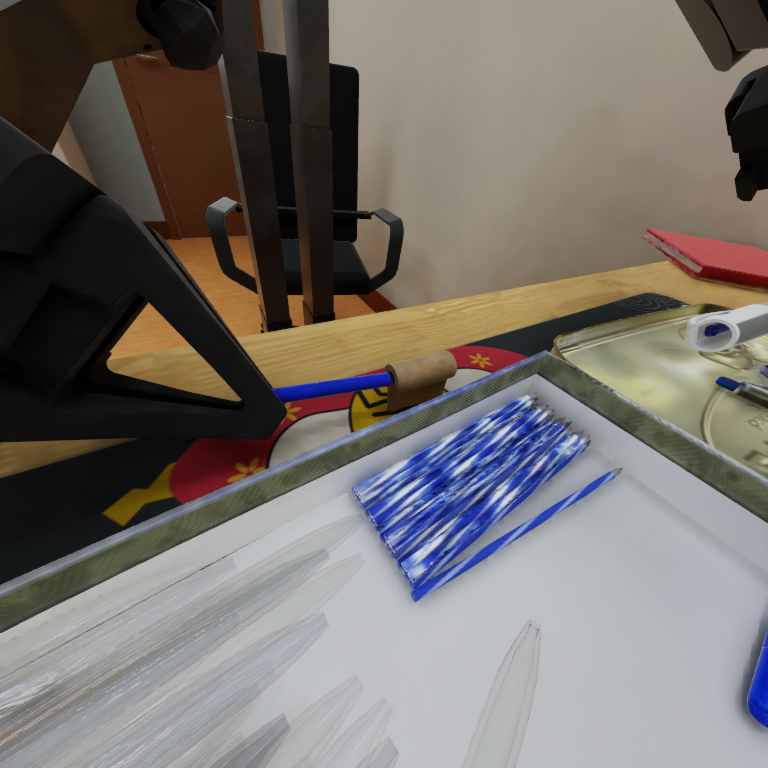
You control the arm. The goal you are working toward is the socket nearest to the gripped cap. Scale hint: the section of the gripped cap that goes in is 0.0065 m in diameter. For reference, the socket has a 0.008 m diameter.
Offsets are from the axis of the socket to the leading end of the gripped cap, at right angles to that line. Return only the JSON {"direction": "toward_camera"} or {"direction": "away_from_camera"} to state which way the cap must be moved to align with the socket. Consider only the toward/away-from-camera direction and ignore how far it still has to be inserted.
{"direction": "away_from_camera"}

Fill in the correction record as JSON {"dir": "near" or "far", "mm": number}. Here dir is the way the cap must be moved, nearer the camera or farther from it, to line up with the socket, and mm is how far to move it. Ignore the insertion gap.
{"dir": "far", "mm": 4.0}

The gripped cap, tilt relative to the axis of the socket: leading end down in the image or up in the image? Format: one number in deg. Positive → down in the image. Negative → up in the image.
5

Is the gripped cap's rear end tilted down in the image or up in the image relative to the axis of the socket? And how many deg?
5° up
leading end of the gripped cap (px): [388, 379]
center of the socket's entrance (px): [391, 379]
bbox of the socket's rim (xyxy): [387, 371, 395, 387]
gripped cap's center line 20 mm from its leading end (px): [348, 385]
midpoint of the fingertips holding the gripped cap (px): [276, 421]
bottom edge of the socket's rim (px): [393, 387]
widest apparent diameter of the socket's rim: 16 px
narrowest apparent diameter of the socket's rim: 7 px
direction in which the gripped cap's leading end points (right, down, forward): [0.90, -0.14, 0.42]
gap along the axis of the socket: 3.3 mm
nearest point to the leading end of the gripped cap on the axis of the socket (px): [385, 380]
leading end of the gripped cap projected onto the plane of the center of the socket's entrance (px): [394, 377]
